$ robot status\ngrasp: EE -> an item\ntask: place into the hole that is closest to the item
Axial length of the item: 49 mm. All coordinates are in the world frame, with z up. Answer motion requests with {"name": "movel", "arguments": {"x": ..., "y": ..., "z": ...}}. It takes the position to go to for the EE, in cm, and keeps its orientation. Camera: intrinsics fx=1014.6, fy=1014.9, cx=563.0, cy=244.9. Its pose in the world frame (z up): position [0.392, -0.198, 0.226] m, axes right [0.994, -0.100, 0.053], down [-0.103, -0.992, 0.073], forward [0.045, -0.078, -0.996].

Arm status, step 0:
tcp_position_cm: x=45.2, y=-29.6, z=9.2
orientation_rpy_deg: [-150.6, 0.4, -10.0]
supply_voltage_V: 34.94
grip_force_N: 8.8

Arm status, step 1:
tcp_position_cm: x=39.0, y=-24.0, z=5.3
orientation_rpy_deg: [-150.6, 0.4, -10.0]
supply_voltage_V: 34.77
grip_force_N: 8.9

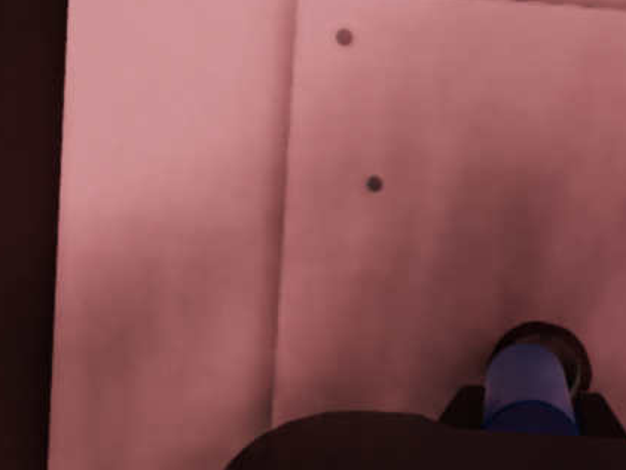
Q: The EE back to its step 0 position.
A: {"name": "movel", "arguments": {"x": 45.2, "y": -29.6, "z": 9.2}}

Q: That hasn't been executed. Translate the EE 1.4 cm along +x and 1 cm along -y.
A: {"name": "movel", "arguments": {"x": 40.4, "y": -25.0, "z": 5.3}}

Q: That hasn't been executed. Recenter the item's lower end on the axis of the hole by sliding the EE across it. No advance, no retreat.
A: {"name": "movel", "arguments": {"x": 39.3, "y": -24.0, "z": 5.3}}
